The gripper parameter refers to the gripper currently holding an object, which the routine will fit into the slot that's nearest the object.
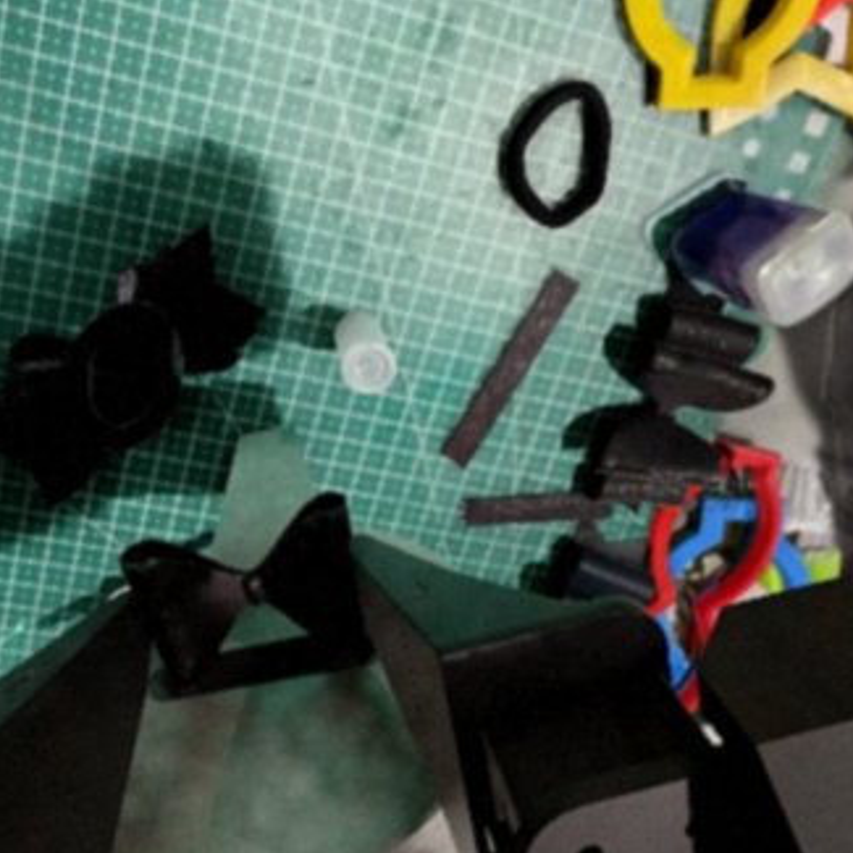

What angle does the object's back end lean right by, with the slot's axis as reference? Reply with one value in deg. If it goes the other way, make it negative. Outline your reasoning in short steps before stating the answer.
Leading end at (269, 657)
30 mm back along its center line: (237, 541)
If it were straight, that would be at (241, 544)
The difference has a component of 2.8 px left
At about 4.91 px/mm, that's 2.8 / 4.91 = 0.6 mm
Its back end leans asin(0.6 / 30) = 1° that way, so its leading end points right
So: -1

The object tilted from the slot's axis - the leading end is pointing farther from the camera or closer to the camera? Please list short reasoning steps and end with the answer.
If it were straight, the object would be seen about 48° from end-on
It's seen about 50° from end-on
Its back end leans 50 - 48 = 2° farther from the camera, so its leading end points closer to the camera
So: Closer

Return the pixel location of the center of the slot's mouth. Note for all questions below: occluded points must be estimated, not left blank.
(270, 662)

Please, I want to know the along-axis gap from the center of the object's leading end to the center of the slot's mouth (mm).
1.5

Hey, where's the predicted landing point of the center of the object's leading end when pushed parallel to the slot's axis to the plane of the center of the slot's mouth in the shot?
(270, 662)
